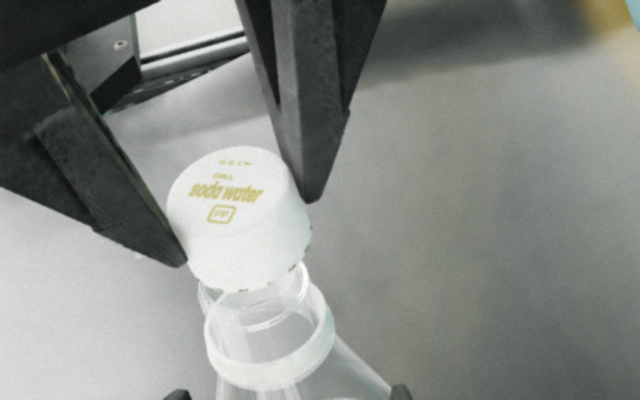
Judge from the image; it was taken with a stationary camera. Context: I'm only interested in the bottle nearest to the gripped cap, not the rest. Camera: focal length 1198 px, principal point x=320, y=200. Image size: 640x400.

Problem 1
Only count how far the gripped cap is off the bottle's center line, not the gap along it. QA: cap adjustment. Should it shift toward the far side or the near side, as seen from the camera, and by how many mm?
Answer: Near side, 6.8 mm
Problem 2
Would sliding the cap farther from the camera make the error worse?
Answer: Yes
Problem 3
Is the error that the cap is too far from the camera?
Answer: Yes
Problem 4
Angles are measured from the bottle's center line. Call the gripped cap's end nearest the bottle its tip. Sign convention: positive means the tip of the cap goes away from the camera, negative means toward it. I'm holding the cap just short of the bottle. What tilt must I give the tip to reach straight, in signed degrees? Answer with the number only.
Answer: -3.1
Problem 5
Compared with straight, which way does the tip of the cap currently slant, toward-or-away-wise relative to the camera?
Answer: Away from the camera
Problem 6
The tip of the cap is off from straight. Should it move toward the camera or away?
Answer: toward
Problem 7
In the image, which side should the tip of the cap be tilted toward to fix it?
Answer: Left
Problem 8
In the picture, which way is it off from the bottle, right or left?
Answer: right
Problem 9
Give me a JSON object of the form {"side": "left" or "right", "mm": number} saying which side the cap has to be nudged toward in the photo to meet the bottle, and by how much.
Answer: {"side": "left", "mm": 2.4}
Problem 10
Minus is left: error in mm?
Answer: 2.4 mm
